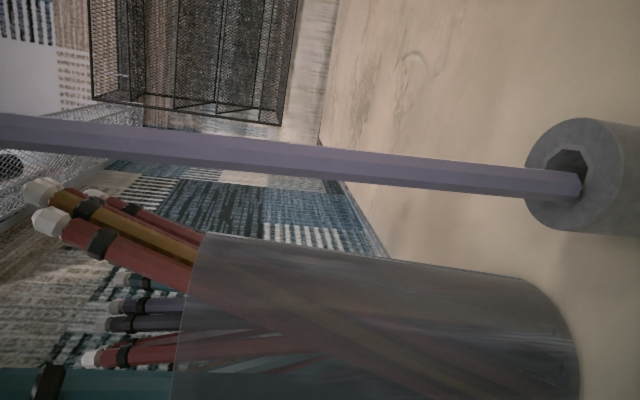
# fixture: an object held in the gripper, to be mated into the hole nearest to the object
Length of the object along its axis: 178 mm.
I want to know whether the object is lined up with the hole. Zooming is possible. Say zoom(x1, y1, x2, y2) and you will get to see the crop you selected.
zoom(390, 40, 640, 290)
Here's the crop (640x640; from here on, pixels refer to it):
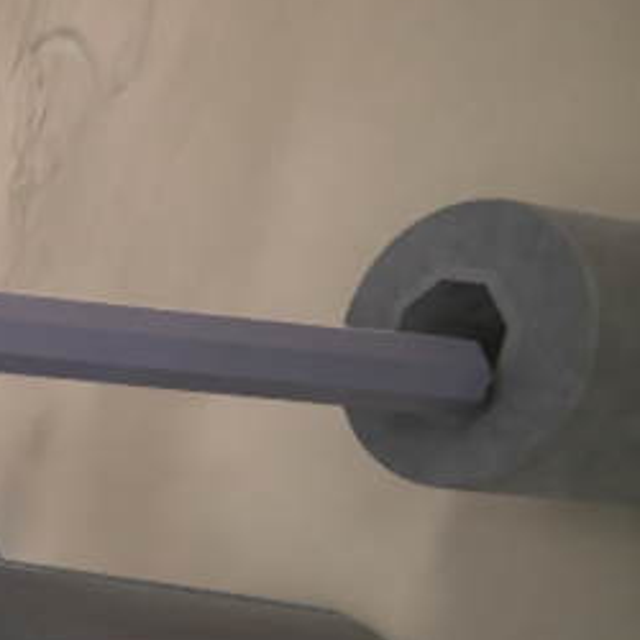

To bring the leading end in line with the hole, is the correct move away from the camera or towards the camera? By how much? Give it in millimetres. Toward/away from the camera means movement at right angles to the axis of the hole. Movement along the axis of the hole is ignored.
Away, 4.1 mm

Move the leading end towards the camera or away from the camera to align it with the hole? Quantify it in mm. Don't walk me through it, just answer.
Away, 4.1 mm

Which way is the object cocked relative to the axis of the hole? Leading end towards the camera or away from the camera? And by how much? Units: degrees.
Towards, 4 degrees

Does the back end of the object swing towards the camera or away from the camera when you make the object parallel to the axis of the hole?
Towards

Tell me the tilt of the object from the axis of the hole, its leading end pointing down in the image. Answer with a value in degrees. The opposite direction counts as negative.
-1

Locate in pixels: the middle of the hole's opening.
[444, 343]

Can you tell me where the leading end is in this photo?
[463, 377]

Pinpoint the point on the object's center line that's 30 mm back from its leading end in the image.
[140, 345]

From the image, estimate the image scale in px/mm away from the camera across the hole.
9.1

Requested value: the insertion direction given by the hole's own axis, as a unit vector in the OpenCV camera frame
[0.98, 0.10, 0.18]

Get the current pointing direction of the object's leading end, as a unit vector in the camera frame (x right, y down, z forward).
[0.99, 0.09, 0.10]

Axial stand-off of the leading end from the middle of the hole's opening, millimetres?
1.4 mm

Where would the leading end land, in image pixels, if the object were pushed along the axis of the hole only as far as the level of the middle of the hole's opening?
[476, 379]
